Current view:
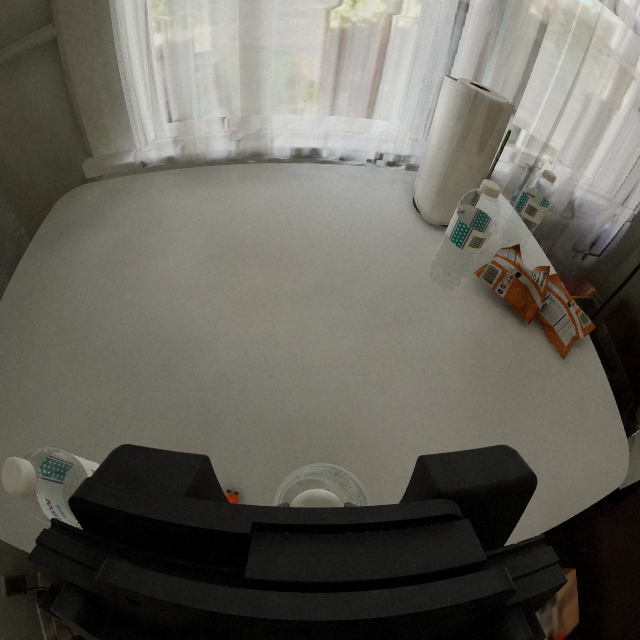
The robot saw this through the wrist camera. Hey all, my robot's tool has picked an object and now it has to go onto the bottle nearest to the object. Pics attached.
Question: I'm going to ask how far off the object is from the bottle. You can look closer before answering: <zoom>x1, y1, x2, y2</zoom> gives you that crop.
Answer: <zoom>270, 440, 380, 550</zoom>
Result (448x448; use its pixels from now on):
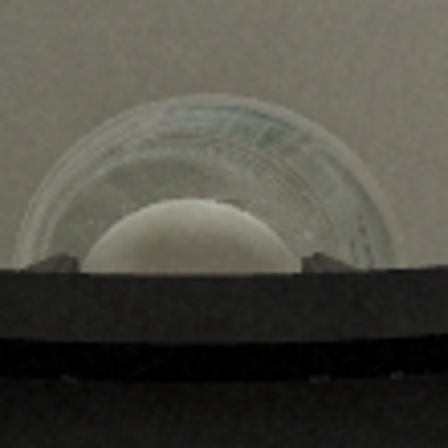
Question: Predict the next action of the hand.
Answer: Tilt the object's back end 4° right and 5° up in the image, pivoting on its leading end. Move the object 0.007 m right and 0.003 m up in the image. Then push it straight on.
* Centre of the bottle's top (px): (243, 284)
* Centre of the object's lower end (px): (190, 306)
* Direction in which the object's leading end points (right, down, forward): [-0.01, 0.47, 0.88]
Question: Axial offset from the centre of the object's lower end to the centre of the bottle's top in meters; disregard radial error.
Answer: Hard to tell from nearly end-on: about 0.000 to 0.018 m. A look from the side would help.
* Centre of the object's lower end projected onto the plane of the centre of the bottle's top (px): (188, 305)
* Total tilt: 7°
